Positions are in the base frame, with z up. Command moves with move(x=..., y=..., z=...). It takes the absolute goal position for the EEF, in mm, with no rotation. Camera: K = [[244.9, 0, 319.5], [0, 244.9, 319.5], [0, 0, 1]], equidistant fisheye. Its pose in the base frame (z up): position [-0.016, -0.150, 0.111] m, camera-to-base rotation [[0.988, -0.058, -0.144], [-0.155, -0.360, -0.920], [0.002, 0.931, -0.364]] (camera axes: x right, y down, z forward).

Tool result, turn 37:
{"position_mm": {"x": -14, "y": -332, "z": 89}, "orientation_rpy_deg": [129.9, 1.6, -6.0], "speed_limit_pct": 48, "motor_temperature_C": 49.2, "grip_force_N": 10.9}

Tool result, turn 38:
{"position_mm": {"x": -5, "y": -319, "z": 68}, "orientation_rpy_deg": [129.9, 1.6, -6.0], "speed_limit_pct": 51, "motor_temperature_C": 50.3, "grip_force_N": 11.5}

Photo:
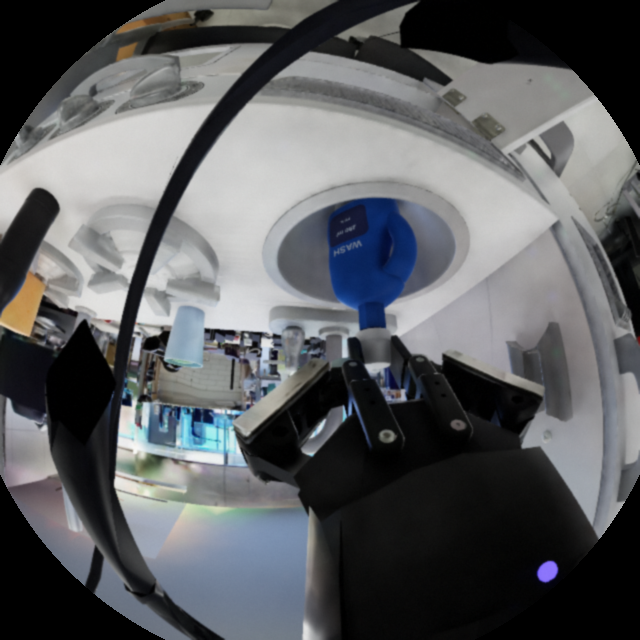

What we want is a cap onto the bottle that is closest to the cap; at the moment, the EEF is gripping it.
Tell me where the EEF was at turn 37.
{"x": -14, "y": -332, "z": 89}
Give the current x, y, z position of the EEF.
{"x": -5, "y": -319, "z": 68}
